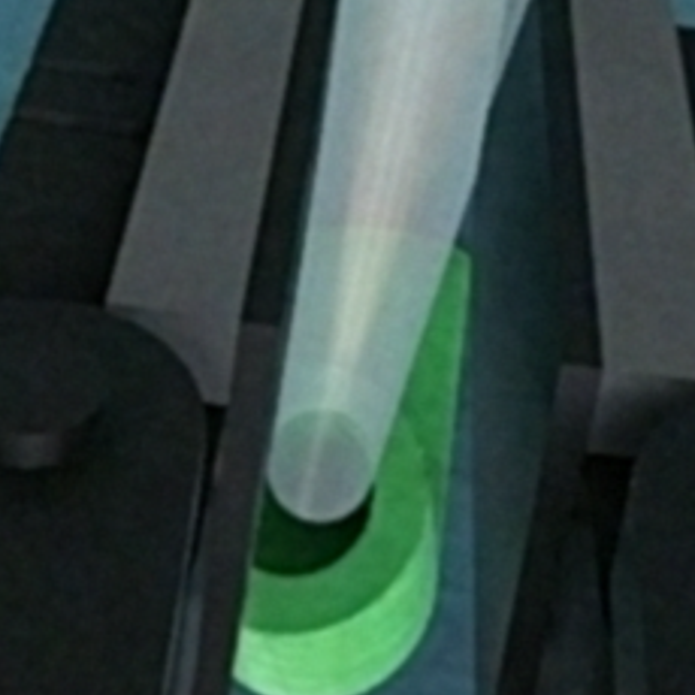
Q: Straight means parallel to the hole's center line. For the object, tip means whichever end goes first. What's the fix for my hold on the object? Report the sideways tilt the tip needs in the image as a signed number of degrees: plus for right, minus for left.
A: 5°
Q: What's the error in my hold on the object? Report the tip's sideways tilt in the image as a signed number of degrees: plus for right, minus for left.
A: -5°
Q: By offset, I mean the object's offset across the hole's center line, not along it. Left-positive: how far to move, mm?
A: 3 mm
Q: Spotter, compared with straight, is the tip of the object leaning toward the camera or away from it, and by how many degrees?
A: Away from the camera, 8°
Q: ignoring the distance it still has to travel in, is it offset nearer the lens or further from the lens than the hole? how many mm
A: further from the lens, 1 mm
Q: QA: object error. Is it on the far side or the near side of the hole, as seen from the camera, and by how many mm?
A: Far side, 1 mm
